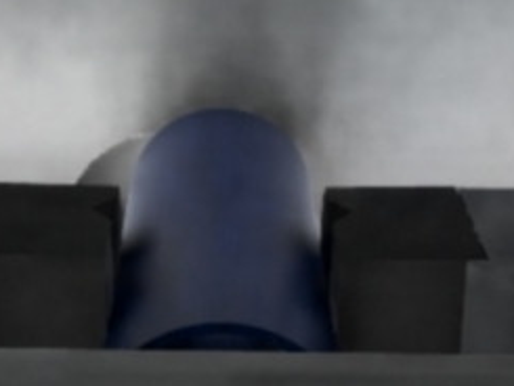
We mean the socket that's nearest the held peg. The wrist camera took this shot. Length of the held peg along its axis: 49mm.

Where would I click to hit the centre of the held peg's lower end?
(220,194)

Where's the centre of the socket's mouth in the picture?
(159,224)

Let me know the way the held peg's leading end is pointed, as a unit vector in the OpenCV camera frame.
[0.02, -0.34, 0.94]

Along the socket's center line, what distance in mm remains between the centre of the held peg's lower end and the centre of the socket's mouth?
3.8 mm

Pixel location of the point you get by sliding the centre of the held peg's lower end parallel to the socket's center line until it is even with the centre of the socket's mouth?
(214,181)

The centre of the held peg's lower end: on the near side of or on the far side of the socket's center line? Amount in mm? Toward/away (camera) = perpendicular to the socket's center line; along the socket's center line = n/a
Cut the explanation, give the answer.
near side, 2.1 mm

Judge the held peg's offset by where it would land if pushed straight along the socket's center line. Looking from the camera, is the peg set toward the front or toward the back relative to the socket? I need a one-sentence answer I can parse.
It is set toward the front.

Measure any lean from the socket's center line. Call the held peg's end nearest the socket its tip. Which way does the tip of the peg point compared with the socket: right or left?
Right

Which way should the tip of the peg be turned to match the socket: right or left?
Left
